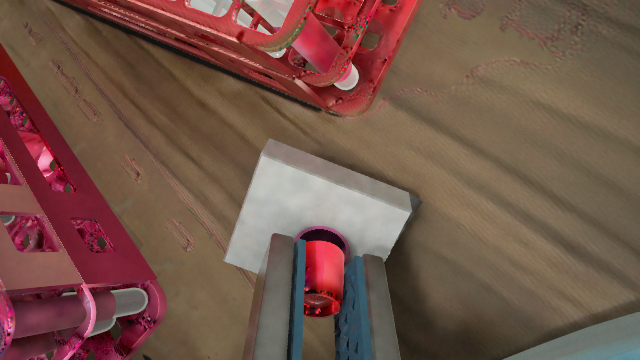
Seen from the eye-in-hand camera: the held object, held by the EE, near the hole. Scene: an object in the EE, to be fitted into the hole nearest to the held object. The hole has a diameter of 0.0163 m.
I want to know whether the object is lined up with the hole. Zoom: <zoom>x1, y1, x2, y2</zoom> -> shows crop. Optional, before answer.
<zoom>250, 120, 450, 320</zoom>
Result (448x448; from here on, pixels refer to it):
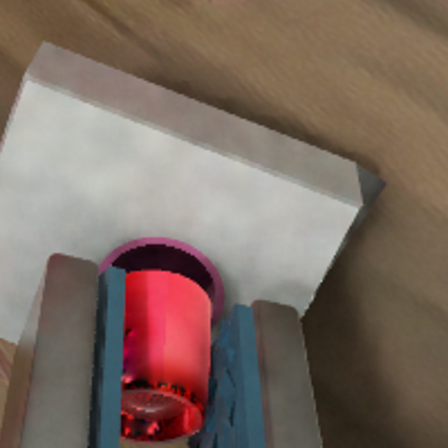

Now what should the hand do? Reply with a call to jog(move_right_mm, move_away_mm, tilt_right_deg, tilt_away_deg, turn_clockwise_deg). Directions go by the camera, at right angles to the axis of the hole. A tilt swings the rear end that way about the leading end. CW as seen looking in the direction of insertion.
jog(0.3, 7.4, -5, -21, 0)
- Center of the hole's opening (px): (158, 294)
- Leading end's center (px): (154, 303)
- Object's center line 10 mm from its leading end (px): (150, 371)
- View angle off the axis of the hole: 33.2 deg
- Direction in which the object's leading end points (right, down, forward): [0.05, -0.71, 0.70]
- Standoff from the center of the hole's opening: 13.4 mm
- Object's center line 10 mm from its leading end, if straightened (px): (146, 349)
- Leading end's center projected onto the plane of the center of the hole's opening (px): (163, 250)
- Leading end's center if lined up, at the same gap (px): (149, 350)
